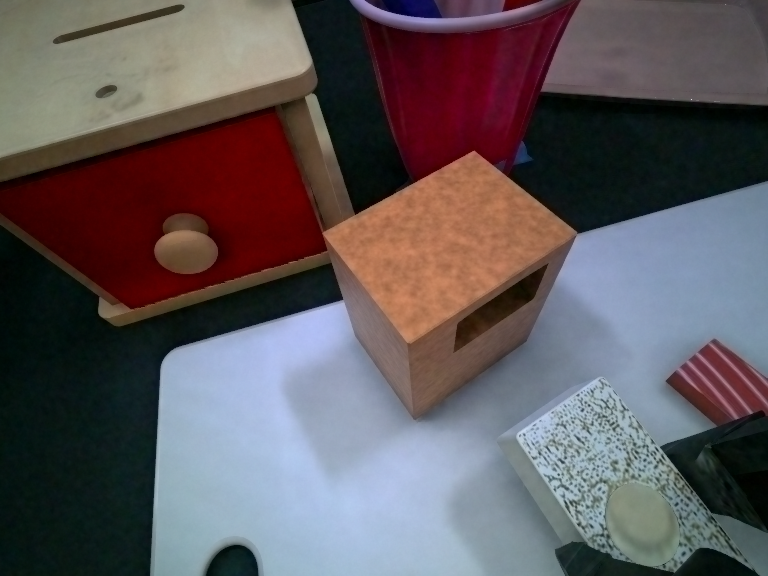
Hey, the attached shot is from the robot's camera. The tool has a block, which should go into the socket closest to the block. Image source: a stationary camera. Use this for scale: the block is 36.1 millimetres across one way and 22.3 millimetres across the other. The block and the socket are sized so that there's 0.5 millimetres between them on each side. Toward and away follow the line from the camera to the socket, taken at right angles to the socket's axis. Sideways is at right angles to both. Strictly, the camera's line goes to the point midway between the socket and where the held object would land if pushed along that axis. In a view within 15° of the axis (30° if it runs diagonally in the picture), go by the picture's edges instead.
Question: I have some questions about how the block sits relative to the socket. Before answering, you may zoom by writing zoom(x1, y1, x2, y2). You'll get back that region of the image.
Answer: zoom(328, 136, 768, 576)
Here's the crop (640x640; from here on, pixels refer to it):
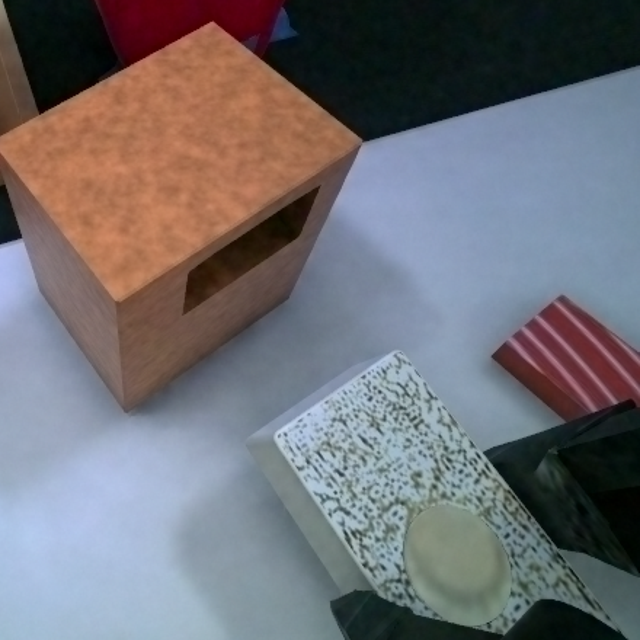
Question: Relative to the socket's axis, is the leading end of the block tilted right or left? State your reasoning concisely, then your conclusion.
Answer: Leading end at (317, 395)
50 mm back along its center line: (475, 615)
If it were straight, that would be at (513, 613)
The difference has a component of 32.4 px left
At about 5.15 px/mm, that's 32.4 / 5.15 = 6.3 mm
Its rear end leans asin(6.3 / 50) = 7° that way, so its leading end points right
Answer: right
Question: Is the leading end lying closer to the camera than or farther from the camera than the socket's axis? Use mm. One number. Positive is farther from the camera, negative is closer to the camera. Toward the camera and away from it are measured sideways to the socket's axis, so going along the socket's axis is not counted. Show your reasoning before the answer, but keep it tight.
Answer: Leading end at (317, 395), socket at (249, 251)
Gap along the axis ≈ 30.6 mm
Pushed straight in, it lands at (228, 296)
Its miss has a component of 19.5 px farther from the camera
Scale that way ≈ 1.18 px/mm
Offset = 19.5 / 1.18 = 16.5 mm
Answer: 16.5
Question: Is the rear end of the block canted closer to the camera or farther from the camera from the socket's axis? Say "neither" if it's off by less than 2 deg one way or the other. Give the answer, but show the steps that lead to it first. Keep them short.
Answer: If it were straight, the block would be seen about 86° from end-on
It's seen about 96° from end-on
Its rear end leans 96 - 86 = 10° farther from the camera, so its leading end points closer to the camera
Answer: farther
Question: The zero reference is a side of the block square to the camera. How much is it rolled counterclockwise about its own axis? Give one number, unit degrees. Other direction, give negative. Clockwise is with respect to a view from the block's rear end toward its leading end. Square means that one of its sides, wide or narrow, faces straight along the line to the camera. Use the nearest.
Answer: -23
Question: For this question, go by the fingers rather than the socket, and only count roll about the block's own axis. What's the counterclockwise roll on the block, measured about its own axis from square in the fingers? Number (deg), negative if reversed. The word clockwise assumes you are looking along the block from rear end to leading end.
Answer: 6
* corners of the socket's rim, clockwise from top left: (188, 270), (322, 182), (299, 236), (182, 316)
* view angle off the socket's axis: 73 deg
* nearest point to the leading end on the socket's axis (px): (352, 358)
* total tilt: 12 deg
